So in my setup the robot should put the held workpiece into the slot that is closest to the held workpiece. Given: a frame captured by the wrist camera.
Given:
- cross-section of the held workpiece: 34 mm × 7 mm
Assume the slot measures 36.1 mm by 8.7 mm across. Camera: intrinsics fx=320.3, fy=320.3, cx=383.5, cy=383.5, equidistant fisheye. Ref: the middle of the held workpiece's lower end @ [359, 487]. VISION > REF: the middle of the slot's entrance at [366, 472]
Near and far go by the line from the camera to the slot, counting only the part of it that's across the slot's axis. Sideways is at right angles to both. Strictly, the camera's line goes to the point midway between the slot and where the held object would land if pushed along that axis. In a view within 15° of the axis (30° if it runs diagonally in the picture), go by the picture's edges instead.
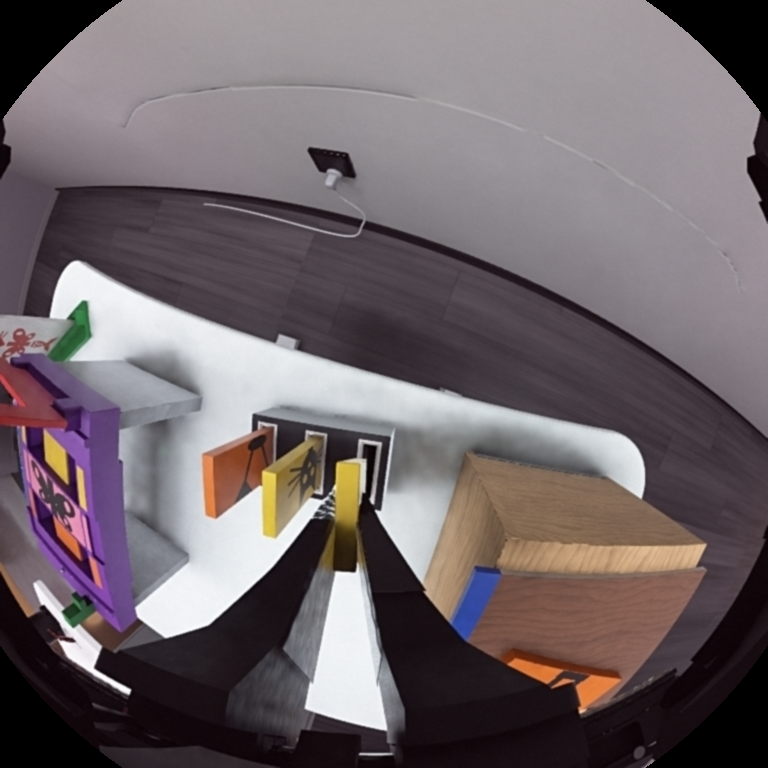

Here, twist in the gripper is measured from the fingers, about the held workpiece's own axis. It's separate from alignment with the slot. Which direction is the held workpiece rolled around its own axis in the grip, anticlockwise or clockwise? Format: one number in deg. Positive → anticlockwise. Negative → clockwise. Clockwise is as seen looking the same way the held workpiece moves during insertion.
-2
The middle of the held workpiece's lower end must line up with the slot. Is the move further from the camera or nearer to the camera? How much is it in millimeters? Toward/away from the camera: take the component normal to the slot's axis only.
nearer, 4.3 mm
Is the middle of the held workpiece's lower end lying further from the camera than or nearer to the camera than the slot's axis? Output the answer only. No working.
further
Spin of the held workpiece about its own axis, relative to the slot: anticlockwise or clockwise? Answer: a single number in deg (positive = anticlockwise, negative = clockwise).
5
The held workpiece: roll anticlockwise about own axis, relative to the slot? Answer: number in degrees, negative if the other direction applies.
5
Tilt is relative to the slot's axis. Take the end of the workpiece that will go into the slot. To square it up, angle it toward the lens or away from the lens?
Toward the lens
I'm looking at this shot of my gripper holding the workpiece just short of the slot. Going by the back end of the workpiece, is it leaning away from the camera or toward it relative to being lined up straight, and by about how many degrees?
Toward the camera, 19°
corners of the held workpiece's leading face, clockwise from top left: [354, 458], [366, 459], [364, 516], [351, 516]
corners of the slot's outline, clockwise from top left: [361, 442], [378, 445], [371, 501], [355, 498]
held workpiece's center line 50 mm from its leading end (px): [354, 499]
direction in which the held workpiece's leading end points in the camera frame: [-0.03, 0.22, 0.98]
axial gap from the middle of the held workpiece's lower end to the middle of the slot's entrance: 15.5 mm
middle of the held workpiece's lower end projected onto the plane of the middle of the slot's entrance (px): [363, 478]
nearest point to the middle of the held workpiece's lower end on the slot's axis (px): [362, 481]
